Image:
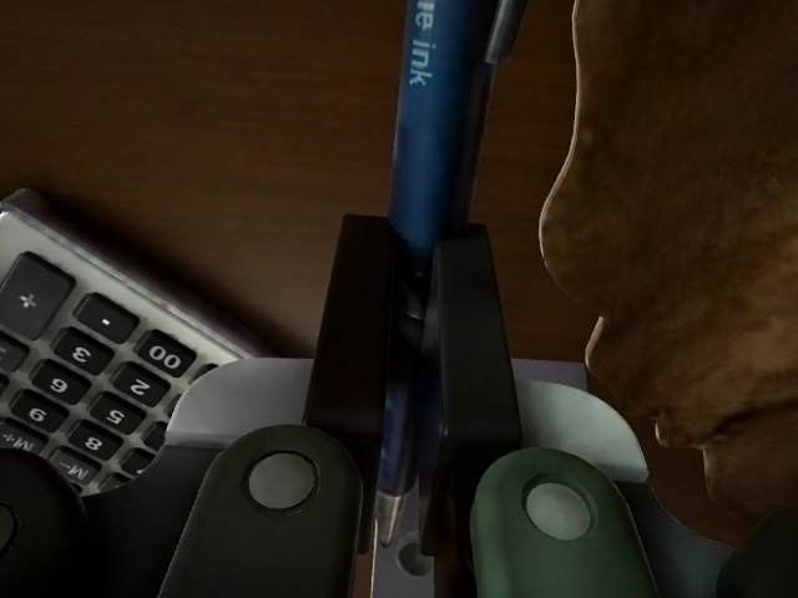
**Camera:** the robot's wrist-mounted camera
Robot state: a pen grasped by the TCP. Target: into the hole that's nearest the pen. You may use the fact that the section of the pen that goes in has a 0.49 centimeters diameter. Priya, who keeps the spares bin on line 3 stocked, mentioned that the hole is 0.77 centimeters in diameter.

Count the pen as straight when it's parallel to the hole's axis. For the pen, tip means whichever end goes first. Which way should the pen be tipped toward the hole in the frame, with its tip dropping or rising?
rising
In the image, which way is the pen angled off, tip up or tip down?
Tip down
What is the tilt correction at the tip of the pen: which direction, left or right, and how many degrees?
Right, 4°
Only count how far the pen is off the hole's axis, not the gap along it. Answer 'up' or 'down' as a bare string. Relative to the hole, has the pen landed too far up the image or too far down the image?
up
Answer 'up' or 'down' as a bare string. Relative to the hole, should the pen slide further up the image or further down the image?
down
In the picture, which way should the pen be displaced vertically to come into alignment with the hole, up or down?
Down
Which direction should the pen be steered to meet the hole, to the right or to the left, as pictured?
It should be steered to the right.
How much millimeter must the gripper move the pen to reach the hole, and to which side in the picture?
6.3 mm to the right
